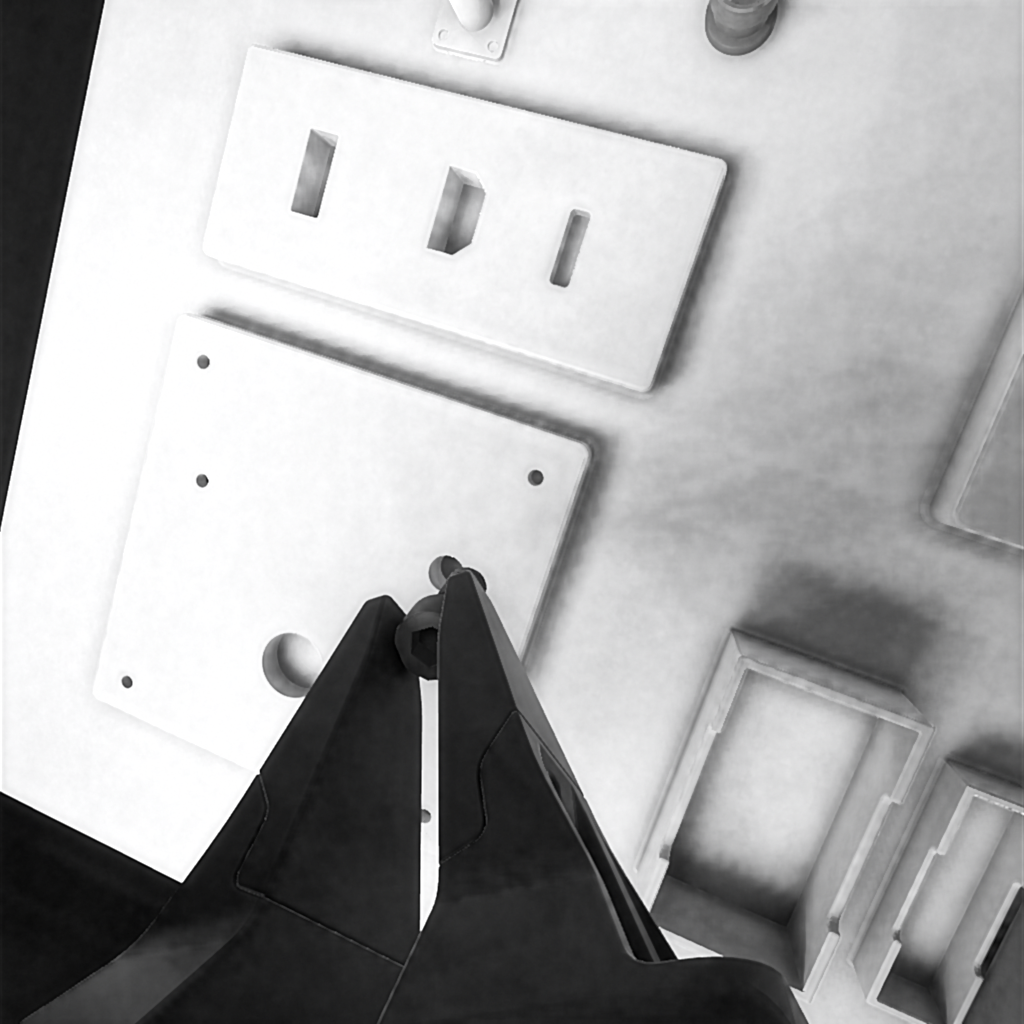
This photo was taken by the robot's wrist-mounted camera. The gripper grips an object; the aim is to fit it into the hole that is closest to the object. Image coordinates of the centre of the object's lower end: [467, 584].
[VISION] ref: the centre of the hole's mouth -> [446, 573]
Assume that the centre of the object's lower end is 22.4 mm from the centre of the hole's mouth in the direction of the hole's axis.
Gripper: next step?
Swing the object's rear end 4° left and 10° up in the image, pivoting on its leading end. Move the object 11.8 mm left and 2.4 mm down in the image. Then push it straight in.
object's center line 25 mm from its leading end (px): [435, 638]
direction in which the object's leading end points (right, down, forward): [0.15, -0.26, 0.95]
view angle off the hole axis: 21°
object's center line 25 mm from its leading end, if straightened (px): [426, 614]
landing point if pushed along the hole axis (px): [493, 565]
